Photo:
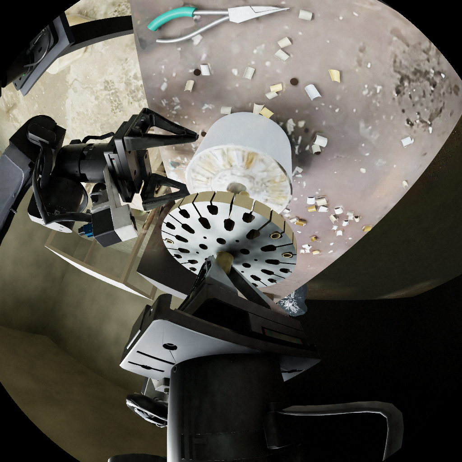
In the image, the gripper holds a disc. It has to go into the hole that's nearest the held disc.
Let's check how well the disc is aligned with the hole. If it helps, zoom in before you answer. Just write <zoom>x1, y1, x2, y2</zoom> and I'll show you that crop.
<zoom>180, 150, 280, 250</zoom>
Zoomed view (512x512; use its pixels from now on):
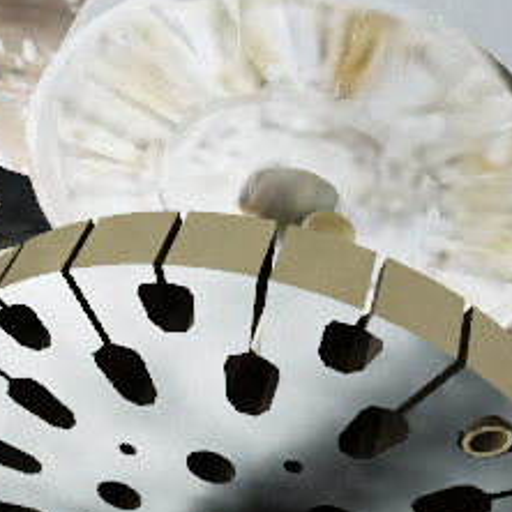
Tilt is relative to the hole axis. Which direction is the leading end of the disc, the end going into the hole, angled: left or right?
right
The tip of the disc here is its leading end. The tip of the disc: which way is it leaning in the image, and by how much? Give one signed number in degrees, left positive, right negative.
-3°
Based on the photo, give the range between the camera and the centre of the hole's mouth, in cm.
23.2 cm
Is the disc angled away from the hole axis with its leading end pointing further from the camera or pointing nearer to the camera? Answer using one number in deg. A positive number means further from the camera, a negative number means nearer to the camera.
10
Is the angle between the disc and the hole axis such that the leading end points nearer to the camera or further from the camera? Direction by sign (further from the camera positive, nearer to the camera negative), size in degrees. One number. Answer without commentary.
10
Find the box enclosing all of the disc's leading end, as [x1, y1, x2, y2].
[301, 209, 356, 254]
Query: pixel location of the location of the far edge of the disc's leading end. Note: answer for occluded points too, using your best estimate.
(323, 252)
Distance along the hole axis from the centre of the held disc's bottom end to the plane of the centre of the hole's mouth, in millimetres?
4 mm
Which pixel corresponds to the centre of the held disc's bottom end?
(328, 232)
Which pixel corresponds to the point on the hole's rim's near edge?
(299, 170)
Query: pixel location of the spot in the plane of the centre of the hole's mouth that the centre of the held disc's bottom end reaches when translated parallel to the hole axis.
(331, 221)
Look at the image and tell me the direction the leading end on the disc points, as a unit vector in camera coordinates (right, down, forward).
[0.24, -0.73, 0.64]
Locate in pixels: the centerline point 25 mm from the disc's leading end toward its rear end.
(307, 301)
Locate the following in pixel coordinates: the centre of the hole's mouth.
(292, 206)
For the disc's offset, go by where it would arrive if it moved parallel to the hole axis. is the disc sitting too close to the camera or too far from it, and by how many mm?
too far from the camera, 2 mm
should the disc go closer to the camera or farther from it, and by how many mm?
closer to the camera, 2 mm
